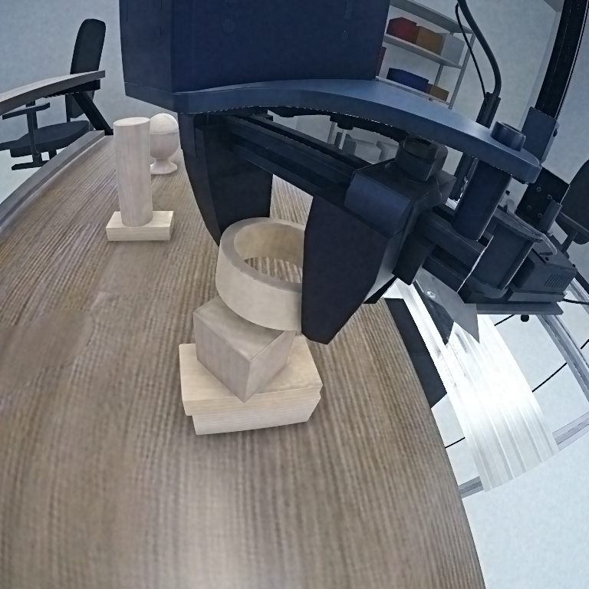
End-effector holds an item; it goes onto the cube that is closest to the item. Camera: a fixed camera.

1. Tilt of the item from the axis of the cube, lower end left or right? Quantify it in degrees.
4 degrees left
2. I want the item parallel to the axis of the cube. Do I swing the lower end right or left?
right
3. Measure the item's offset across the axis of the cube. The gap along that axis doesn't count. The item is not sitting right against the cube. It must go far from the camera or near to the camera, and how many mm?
Near to the camera, by 3.8 mm.
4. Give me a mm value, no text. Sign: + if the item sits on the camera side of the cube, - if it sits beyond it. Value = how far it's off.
-3.8
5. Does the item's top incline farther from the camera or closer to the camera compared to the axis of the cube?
farther
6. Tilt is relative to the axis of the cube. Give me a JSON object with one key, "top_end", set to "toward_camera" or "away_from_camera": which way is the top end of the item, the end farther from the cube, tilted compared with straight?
{"top_end": "away_from_camera"}
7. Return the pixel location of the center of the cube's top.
[247, 313]
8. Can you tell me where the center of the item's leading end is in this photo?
[275, 285]
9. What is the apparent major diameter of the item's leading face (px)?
121
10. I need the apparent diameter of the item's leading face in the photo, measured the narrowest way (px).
75
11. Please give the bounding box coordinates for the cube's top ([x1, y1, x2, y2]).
[190, 276, 304, 362]
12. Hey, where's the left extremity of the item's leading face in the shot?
[215, 272]
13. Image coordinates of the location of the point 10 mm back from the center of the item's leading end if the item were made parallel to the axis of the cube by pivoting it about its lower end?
[280, 262]
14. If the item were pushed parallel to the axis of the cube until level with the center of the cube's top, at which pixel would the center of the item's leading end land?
[270, 309]
